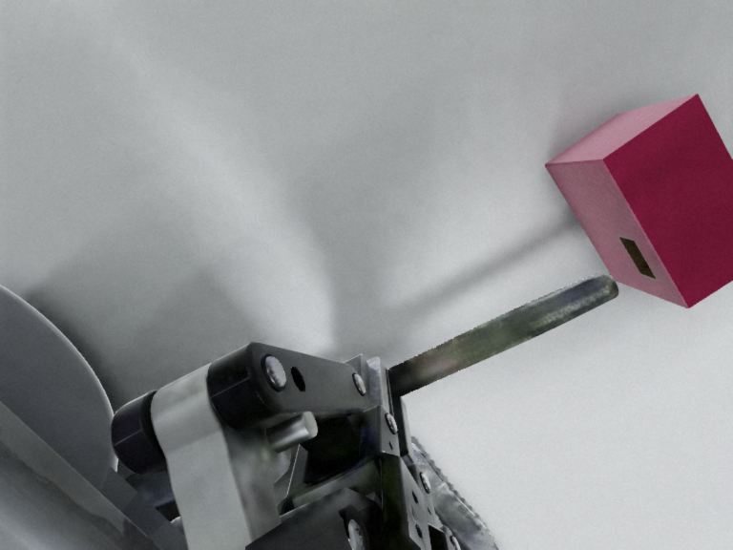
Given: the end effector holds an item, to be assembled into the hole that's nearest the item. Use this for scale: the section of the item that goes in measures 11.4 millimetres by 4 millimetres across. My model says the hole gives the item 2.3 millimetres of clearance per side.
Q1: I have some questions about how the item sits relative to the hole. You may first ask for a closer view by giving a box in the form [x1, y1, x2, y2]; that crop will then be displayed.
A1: [490, 200, 680, 390]
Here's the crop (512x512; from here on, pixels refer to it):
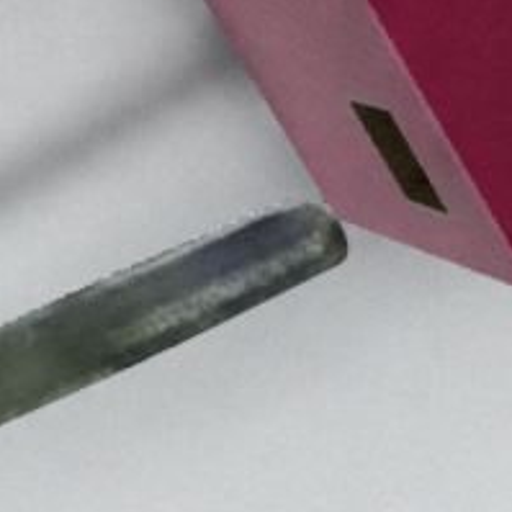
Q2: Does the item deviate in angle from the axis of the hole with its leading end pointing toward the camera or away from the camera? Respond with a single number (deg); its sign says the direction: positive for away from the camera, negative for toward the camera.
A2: 0
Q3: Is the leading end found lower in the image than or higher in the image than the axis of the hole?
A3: Lower
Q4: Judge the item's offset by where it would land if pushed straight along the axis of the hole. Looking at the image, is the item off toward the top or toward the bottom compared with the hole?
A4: It's off toward the bottom of the image.
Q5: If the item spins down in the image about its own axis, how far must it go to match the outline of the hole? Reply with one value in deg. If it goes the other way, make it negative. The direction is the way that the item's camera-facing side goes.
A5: 26
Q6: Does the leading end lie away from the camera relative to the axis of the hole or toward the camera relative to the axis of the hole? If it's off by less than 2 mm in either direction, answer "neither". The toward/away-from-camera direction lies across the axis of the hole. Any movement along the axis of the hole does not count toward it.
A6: Away
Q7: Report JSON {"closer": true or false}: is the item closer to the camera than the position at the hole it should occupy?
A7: {"closer": false}
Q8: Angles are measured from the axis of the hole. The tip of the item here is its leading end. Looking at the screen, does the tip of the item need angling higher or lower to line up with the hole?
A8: Higher
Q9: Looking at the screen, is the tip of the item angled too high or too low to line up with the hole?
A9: Too low
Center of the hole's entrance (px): (397, 156)
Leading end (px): (333, 222)
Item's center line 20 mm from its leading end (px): (184, 289)
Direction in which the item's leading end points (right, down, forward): [0.89, -0.44, -0.14]
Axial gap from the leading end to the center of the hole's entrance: 9.6 mm
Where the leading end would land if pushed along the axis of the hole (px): (400, 178)
